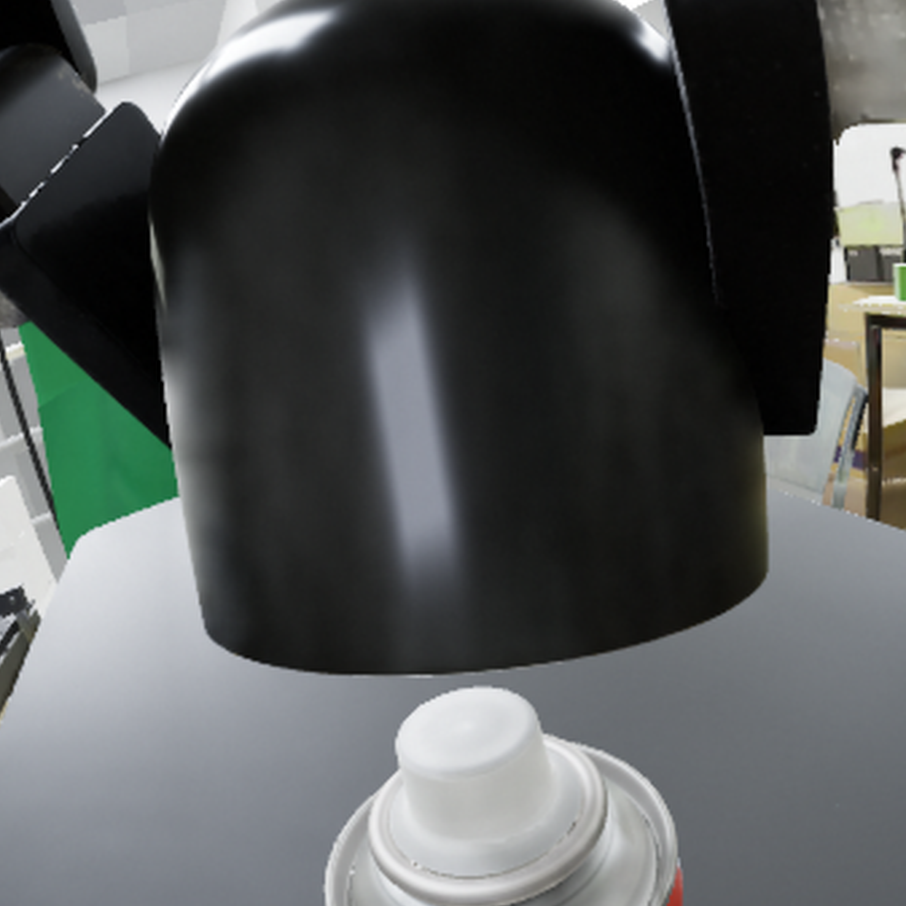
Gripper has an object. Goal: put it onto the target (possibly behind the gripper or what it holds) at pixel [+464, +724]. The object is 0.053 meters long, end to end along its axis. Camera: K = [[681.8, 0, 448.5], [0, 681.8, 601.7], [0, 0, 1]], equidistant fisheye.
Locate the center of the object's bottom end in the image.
(483, 568)

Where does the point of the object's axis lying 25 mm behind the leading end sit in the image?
(452, 300)

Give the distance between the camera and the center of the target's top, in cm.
8.3 cm

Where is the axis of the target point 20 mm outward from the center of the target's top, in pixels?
(428, 576)

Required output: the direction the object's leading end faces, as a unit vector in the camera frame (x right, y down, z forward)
[0.12, 0.95, 0.27]

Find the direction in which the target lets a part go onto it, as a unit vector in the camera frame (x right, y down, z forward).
[0.21, 0.88, 0.43]

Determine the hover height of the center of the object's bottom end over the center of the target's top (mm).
23

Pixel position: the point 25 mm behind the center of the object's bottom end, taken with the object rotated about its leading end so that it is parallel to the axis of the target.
(425, 301)

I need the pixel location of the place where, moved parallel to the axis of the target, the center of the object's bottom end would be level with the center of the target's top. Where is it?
(521, 757)

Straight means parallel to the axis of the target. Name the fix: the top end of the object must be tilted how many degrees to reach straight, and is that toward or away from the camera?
10 degrees toward the camera

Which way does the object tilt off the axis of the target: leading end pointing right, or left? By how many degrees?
6 degrees left

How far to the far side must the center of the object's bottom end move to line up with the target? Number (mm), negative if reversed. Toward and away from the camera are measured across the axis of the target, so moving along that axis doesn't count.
8

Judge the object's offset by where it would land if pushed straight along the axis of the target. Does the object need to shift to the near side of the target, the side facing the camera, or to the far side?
far
